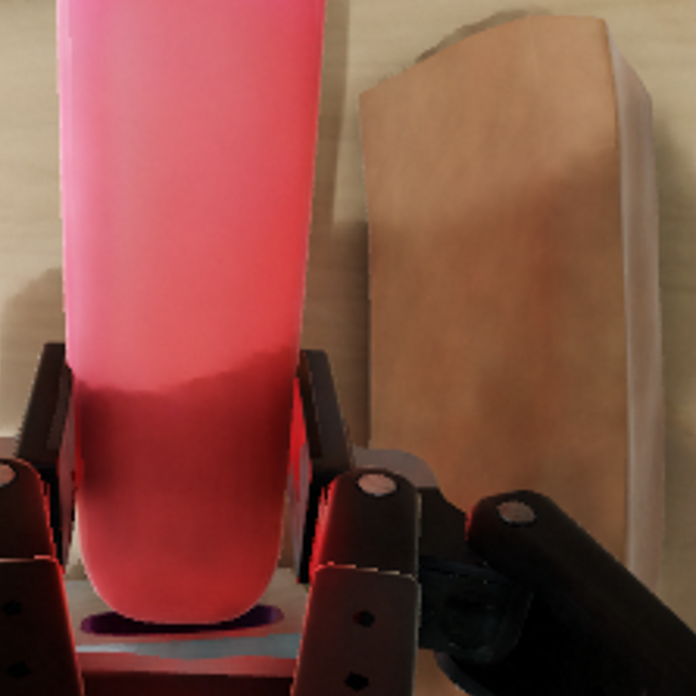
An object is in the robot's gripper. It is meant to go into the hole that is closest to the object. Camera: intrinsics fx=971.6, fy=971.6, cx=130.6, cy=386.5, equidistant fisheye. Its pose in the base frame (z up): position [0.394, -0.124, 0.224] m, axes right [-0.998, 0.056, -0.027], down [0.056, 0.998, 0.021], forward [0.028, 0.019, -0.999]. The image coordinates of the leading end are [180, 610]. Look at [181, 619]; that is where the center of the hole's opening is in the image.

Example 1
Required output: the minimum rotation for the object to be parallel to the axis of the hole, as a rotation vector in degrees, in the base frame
[19, 0, 4]
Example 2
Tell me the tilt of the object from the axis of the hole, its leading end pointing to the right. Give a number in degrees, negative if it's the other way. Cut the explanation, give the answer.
-4.1
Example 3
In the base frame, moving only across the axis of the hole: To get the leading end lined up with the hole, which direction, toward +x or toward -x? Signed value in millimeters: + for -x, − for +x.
0
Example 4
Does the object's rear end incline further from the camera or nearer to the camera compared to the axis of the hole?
nearer
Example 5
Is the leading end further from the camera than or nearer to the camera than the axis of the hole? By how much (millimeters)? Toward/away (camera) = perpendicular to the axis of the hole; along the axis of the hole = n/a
Hard to tell from this view: somewhere between 13 mm nearer and 2 mm nearer. I'd look again from closer, or from another side.
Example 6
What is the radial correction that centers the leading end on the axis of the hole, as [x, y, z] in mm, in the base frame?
[-0.3, 0.0, -6.5]
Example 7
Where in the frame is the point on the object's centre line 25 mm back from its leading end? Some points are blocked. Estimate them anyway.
[184, 489]
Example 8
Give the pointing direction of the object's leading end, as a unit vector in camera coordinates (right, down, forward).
[-0.01, 0.94, 0.34]
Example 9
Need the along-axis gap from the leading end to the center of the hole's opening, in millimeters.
4 mm
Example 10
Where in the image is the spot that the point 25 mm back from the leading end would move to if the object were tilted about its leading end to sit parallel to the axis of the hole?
[173, 477]
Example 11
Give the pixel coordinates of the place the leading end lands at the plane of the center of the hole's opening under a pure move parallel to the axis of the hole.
[181, 628]
